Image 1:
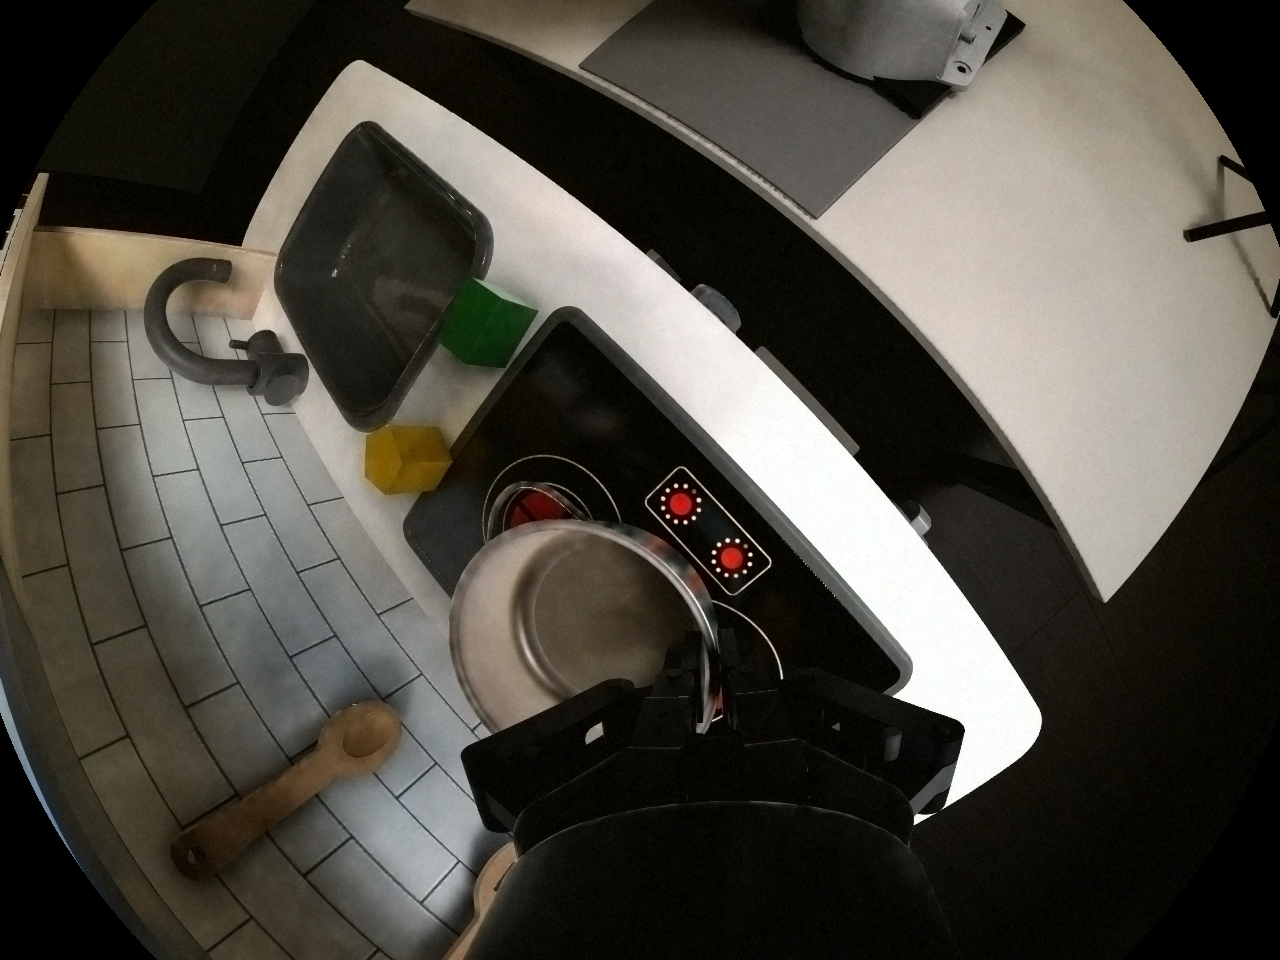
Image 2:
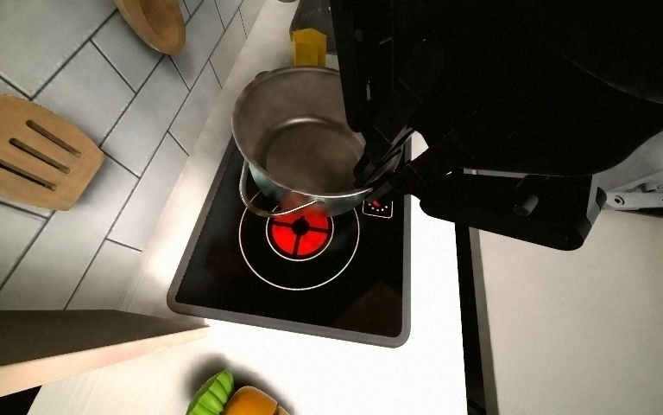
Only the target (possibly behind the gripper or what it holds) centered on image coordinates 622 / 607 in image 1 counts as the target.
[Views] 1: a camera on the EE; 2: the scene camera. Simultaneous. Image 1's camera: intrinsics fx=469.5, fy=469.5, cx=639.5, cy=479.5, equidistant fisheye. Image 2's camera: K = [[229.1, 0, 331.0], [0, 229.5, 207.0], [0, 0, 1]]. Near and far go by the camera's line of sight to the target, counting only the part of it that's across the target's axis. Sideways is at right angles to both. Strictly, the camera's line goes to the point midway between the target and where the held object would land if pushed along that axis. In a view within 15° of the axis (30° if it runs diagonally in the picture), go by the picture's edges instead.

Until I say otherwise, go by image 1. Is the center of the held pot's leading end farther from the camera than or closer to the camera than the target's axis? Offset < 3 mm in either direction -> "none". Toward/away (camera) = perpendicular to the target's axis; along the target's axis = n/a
none
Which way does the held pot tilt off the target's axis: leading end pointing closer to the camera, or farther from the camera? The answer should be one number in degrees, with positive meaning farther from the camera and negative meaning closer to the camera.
+7
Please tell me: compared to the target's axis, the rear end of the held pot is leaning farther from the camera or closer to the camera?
Closer
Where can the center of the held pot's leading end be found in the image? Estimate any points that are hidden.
(610, 627)
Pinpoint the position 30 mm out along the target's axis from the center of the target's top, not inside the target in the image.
(601, 630)
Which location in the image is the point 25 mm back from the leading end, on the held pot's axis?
(592, 644)
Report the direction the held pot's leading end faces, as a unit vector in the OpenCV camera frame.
[0.26, -0.03, 0.97]
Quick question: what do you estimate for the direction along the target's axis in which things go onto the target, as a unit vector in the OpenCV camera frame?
[0.31, -0.15, 0.94]
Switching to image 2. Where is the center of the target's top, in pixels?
(315, 175)
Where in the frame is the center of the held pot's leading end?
(314, 165)
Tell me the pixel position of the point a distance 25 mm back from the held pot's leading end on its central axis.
(318, 147)
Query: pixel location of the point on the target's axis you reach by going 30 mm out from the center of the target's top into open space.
(315, 157)
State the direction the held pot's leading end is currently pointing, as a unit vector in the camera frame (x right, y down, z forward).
[-0.18, 0.42, 0.89]
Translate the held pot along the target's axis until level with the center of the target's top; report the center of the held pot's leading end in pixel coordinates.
(314, 177)
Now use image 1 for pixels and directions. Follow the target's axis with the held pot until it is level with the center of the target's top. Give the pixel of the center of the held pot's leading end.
(624, 610)
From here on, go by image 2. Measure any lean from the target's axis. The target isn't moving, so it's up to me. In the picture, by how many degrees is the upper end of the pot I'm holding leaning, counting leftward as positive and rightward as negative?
-7°
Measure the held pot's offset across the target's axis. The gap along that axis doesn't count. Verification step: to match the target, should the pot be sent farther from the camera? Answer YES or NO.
YES
